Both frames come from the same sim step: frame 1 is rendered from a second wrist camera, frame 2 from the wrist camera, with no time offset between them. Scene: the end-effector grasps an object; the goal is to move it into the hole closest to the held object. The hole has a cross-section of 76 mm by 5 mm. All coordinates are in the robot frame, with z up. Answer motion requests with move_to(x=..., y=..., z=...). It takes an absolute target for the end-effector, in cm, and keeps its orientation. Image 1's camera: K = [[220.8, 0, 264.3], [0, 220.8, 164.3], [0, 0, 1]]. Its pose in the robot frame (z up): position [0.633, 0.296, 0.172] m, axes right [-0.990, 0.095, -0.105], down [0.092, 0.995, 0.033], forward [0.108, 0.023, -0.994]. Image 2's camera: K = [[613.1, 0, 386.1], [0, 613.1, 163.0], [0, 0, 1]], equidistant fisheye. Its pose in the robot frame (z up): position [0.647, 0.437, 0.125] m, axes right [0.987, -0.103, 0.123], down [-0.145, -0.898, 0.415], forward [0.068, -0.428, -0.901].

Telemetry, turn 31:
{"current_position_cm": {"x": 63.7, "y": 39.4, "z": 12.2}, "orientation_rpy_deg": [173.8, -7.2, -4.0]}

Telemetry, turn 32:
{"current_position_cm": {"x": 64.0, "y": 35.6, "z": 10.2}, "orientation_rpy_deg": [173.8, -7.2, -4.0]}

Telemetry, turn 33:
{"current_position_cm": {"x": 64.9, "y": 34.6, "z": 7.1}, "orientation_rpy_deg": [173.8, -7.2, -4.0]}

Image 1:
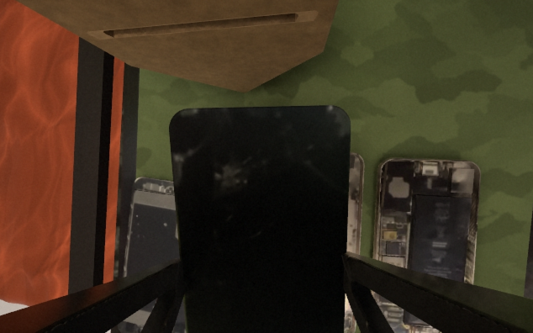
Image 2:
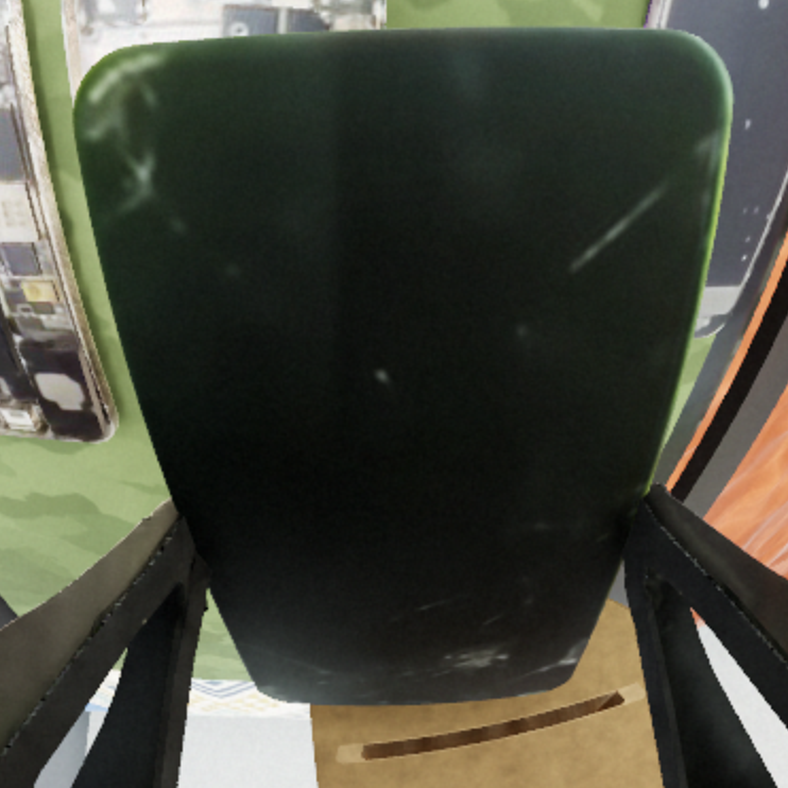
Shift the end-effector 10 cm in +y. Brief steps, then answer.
Now at {"x": 64.9, "y": 34.6, "z": 7.1}
Move by {"x": 0.0, "y": 10.0, "z": 0.0}
x: 64.9 + 0.0 = 64.9
y: 34.6 + 10.0 = 44.6
z: 7.1 + 0.0 = 7.1
Final answer: move_to(x=64.9, y=44.6, z=7.1)
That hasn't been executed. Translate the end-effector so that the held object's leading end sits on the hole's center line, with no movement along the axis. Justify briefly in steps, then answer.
Now at {"x": 64.9, "y": 34.6, "z": 7.1}
Move by {"x": 2.3, "y": -0.2, "z": 0.7}
x: 64.9 + 2.3 = 67.2
y: 34.6 - 0.2 = 34.4
z: 7.1 + 0.7 = 7.8
Final answer: move_to(x=67.2, y=34.4, z=7.8)
